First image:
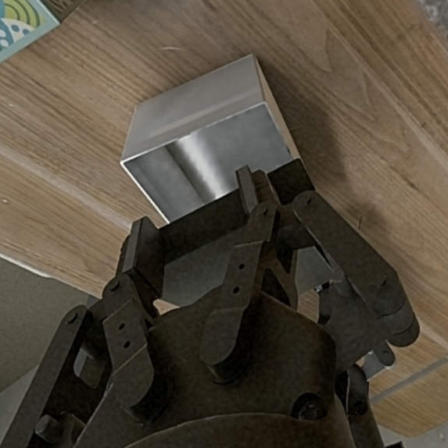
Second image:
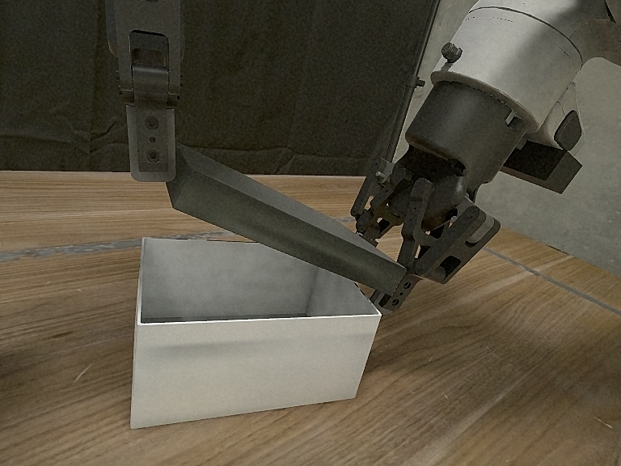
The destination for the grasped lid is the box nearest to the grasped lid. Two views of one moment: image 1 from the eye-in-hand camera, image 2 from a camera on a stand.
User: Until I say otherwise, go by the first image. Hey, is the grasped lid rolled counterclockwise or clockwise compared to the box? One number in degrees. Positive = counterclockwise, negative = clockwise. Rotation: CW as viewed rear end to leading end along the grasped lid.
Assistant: 1
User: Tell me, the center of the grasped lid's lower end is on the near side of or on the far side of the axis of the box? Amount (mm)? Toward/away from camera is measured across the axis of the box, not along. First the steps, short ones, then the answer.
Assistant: The first image: leading end at (255, 245), box at (239, 207)
The second image: leading end at (273, 229), box at (256, 274)
Let g be the gap along the axis, d the offset away from the first image's camera, and s the offset to the right in the first image
s ≈ 8.2 mm
In the first image it looks 27.9 mm out along the axis: 0.7 g + 0.72 d - 0.01 s = 27.9
In the second image it looks 5.5 mm across the axis (right is positive): 1.0 d - 0.01 s = 5.5
Solving: g = 34.2 mm, d = 5.6 mm
Final answer: 5.6 mm to the far side
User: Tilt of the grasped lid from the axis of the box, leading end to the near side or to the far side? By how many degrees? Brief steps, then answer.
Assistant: If it were straight, the grasped lid would be seen about 50° from end-on
It's seen about 67° from end-on
Its rear end leans 67 - 50 = 17° to the far side, so its leading end points to the near side
Final answer: 17° to the near side
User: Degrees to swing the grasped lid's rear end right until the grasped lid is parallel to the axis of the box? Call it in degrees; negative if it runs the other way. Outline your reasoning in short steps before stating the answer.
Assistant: Leading end at (255, 245)
10 mm back along its center line: (260, 258)
If it were straight, that would be at (257, 257)
The difference has a component of 2.9 px right
At about 1.45 px/mm, that's 2.9 / 1.45 = 2.0 mm
Its rear end leans asin(2.0 / 10) = 12° that way, so its leading end points left
Final answer: -12
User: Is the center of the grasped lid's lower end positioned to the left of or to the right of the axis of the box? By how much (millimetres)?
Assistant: 8.2 mm right
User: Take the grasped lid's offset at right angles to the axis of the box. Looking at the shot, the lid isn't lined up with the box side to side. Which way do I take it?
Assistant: Left
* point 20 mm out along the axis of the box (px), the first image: (241, 226)
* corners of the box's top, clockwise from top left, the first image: (118, 162), (266, 99), (334, 242), (218, 287)
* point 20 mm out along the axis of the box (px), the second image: (261, 250)
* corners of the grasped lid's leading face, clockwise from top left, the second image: (160, 165), (325, 240), (392, 296), (171, 208)
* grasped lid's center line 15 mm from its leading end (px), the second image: (282, 211)
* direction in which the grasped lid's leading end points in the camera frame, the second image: [-0.47, 0.87, 0.13]
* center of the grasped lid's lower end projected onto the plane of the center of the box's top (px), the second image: (264, 270)
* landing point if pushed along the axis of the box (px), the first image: (250, 210)
